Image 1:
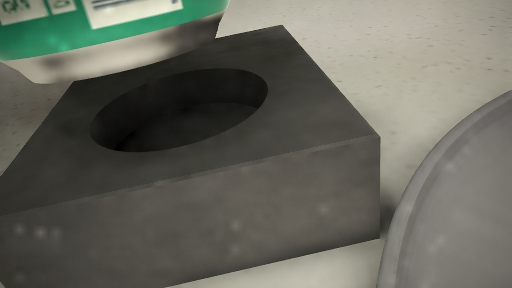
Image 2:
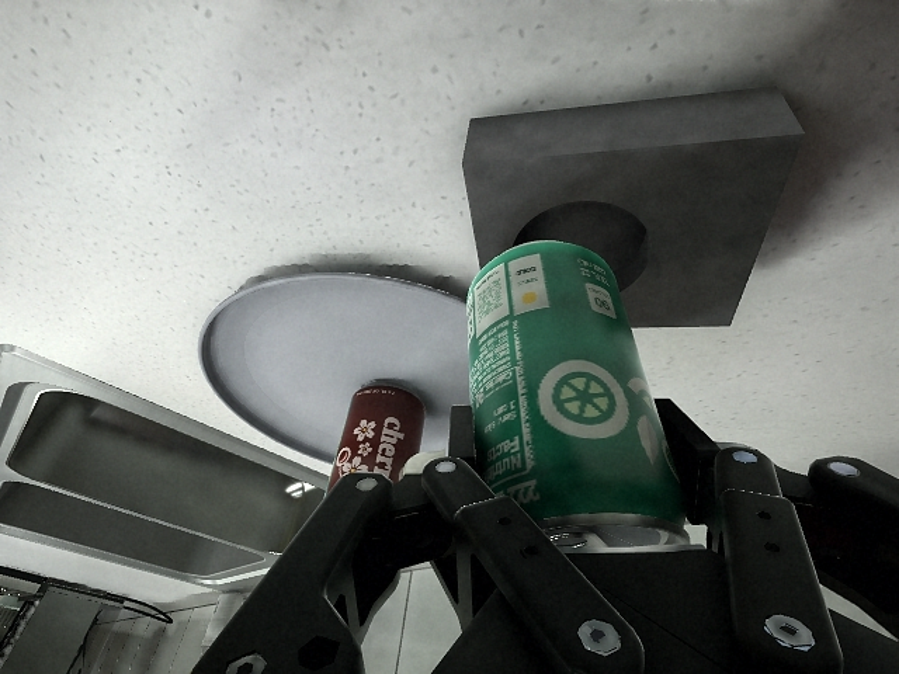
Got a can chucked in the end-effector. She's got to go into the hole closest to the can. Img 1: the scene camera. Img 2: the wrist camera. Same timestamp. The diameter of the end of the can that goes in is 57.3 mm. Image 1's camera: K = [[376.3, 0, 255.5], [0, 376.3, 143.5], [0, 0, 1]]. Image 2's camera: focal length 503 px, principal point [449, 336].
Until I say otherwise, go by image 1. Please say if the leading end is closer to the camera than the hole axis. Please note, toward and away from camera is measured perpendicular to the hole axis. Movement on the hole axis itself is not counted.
Yes
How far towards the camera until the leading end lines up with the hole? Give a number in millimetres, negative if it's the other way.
-15
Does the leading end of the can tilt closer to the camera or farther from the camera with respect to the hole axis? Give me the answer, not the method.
Closer
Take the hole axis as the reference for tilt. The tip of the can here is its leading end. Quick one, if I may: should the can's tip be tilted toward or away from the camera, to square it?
Away
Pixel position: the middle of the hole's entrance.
[180, 102]
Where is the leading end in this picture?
[129, 56]
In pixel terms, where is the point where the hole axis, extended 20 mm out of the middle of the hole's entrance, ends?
[162, 42]
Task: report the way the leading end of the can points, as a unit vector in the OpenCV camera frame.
[0.19, 0.89, 0.41]
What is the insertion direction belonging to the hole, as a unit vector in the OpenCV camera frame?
[0.16, 0.84, 0.52]
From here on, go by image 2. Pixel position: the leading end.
[537, 285]
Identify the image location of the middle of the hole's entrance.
[578, 257]
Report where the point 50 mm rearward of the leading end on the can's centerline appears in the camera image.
[555, 388]
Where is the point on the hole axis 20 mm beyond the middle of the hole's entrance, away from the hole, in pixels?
[580, 290]
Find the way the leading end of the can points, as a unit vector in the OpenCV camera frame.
[0.00, -0.76, 0.65]
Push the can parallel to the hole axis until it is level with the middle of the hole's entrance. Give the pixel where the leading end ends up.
[538, 247]
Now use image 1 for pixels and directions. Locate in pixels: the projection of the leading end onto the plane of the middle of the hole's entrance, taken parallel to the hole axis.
[155, 131]
